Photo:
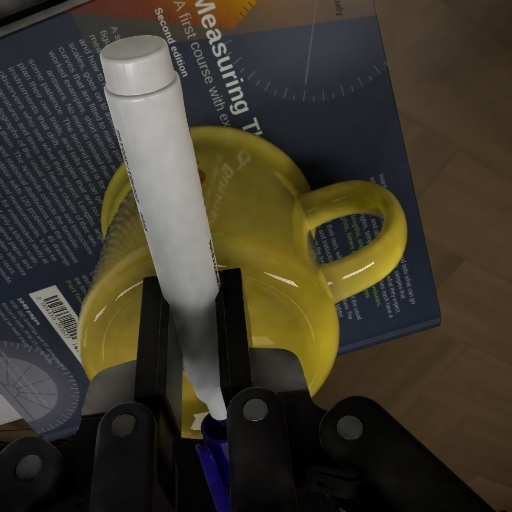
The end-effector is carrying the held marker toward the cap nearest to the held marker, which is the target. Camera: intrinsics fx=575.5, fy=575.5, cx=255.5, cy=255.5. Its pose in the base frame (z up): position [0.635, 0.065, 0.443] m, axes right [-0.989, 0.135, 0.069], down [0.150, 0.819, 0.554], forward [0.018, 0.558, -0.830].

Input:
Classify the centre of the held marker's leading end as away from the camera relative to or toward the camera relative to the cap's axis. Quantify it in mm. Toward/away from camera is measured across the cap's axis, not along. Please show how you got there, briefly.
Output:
Leading end at (224, 424), cap at (223, 424)
Gap along the axis ≈ 7.6 mm
Pushed straight in, it lands at (228, 439)
Its miss has a component of 16.4 px toward the camera
Scale that way ≈ 2.35 px/mm
Offset = 16.4 / 2.35 = 7.0 mm
=> Toward, 7.0 mm
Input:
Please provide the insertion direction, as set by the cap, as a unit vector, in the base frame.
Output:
[0.00, 1.00, 0.02]
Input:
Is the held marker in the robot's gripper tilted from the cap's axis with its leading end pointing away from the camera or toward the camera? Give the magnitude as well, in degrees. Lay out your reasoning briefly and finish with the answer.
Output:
Leading end at (224, 424)
50 mm back along its center line: (198, 316)
If it were straight, that would be at (194, 300)
The difference has a component of 14.5 px toward the camera
At about 2.22 px/mm, that's 14.5 / 2.22 = 6.5 mm
Its rear end leans asin(6.5 / 50) = 7° that way, so its leading end points away from the camera
=> Away, 7 deg
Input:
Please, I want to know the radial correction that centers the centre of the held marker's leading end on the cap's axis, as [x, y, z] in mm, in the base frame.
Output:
[1.6, 0.1, -6.8]
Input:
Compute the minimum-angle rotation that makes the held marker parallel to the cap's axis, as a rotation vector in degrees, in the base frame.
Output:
[7, 0, 1]
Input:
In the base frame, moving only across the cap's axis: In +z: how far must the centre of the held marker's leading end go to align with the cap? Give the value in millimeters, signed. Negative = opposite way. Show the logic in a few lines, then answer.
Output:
Move right ≈ -0.4 mm, along [-0.99, 0.00, -0.17]
Move away from the camera ≈ 7.0 mm, along [0.17, 0.02, -0.99]
z: -0.4 × -0.17 + 7.0 × -0.99 = -6.9 mm
=> -6.9
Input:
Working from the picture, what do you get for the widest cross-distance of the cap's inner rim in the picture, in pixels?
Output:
39 px
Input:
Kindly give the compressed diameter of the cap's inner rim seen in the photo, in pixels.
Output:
30 px
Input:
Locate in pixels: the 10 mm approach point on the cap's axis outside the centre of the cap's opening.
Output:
(218, 403)
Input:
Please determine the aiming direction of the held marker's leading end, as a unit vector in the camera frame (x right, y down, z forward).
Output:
[0.10, 0.76, 0.64]
